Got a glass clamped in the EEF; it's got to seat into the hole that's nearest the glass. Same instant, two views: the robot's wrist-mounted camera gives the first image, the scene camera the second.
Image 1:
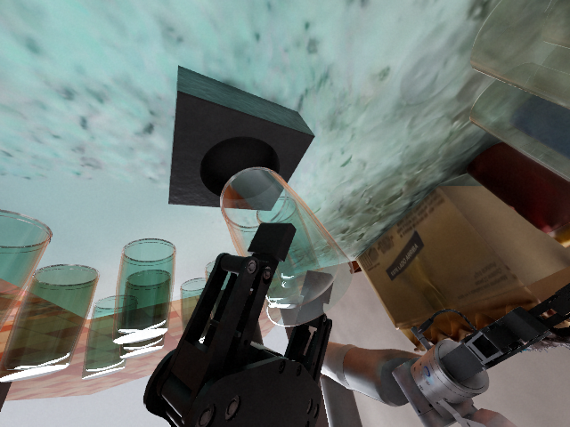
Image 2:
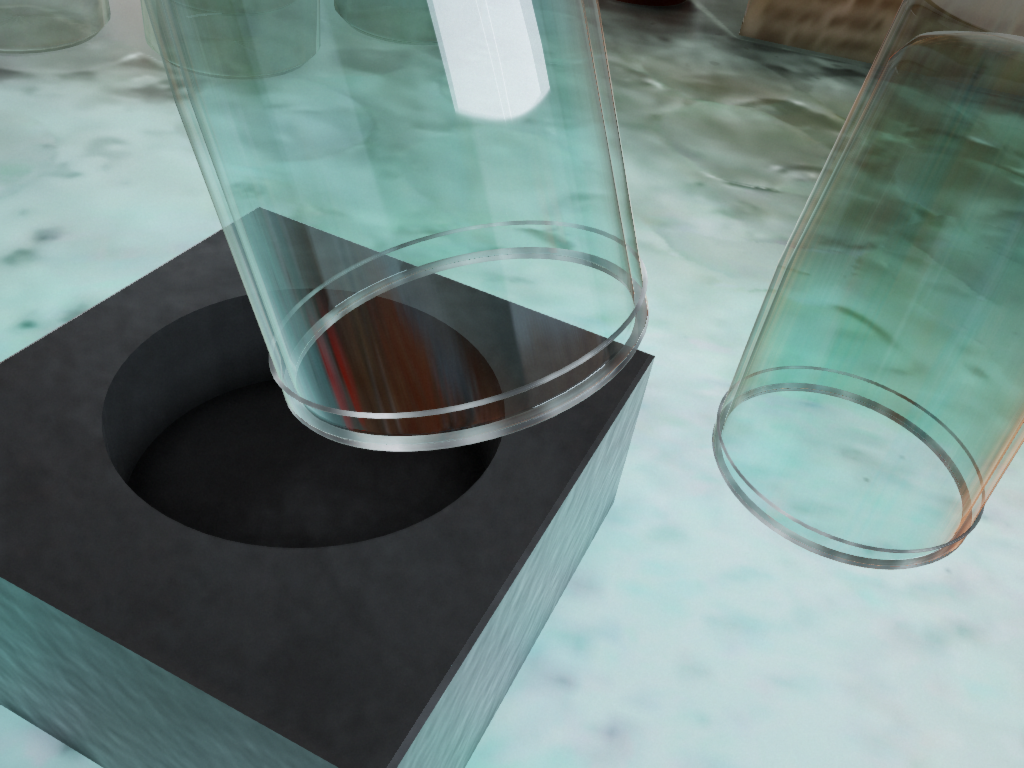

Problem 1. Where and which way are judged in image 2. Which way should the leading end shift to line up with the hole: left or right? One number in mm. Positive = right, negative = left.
-25.9
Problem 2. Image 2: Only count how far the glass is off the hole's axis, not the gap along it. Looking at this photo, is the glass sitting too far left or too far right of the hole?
It's sitting too far right.
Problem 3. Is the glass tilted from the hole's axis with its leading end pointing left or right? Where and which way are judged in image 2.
right
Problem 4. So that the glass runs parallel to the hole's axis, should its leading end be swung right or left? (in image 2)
left
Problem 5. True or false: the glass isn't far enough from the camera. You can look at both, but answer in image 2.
False
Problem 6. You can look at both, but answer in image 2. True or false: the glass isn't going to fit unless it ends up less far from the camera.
True
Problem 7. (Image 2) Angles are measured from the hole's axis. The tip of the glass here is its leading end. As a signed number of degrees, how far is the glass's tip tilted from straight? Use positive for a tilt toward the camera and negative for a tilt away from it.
+8°
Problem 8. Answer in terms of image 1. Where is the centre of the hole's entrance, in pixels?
(242, 172)
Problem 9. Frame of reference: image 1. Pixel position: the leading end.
(255, 199)
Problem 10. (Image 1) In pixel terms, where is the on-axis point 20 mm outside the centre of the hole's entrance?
(246, 188)
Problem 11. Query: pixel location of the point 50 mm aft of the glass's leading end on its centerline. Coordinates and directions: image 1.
(273, 229)
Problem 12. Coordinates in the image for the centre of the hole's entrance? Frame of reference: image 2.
(312, 397)
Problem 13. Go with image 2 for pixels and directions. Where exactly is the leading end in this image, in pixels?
(464, 338)
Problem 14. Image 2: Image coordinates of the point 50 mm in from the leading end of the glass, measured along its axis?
(387, 46)
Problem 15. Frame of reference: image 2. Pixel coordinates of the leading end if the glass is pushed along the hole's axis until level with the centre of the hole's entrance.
(459, 388)
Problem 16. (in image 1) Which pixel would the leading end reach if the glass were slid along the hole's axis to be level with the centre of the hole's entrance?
(252, 191)
